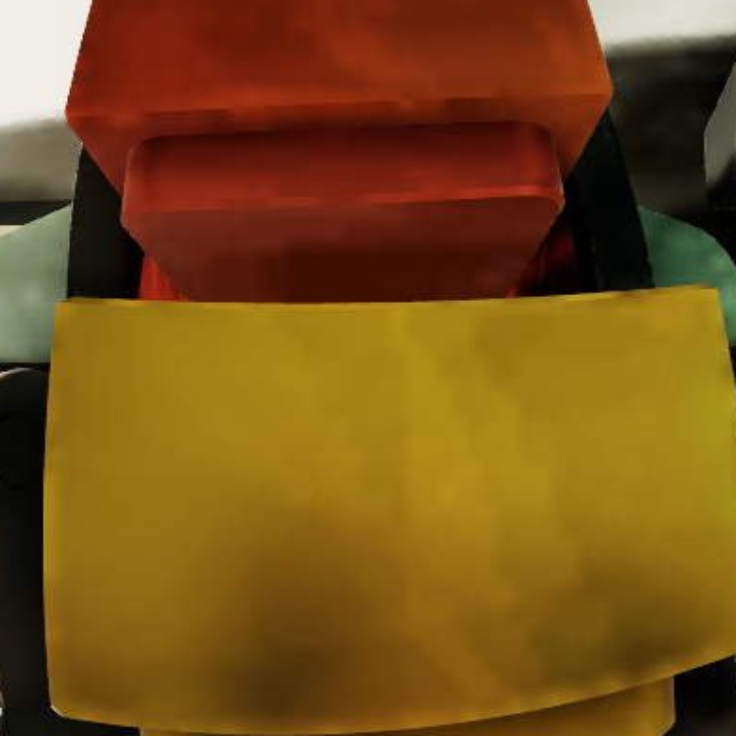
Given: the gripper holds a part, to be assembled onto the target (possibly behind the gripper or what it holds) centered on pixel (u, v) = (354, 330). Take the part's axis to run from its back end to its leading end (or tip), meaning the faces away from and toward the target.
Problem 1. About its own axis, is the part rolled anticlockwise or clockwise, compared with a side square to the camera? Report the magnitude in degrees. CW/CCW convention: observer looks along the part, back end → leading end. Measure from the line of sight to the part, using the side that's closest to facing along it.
5 degrees clockwise

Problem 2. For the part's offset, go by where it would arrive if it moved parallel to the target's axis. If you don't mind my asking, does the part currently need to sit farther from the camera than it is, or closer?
farther

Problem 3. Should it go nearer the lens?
No

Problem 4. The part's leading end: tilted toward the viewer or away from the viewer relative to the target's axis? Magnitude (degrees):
1 degree toward

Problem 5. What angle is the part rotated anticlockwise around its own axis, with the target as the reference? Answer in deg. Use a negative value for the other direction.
-5

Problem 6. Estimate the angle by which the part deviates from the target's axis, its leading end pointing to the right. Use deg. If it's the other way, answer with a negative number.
1

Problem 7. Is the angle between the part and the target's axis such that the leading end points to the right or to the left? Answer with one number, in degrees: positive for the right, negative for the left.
1
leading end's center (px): (357, 393)
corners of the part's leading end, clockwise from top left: (52, 293), (720, 280), (457, 417), (220, 422)
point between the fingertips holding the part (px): (349, 38)
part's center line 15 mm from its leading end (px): (366, 559)
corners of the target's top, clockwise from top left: (97, 208), (586, 187), (460, 374), (259, 383)
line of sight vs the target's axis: 76 degrees
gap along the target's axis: 6.3 mm
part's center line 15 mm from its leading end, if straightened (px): (368, 559)
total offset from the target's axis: 2.0 mm
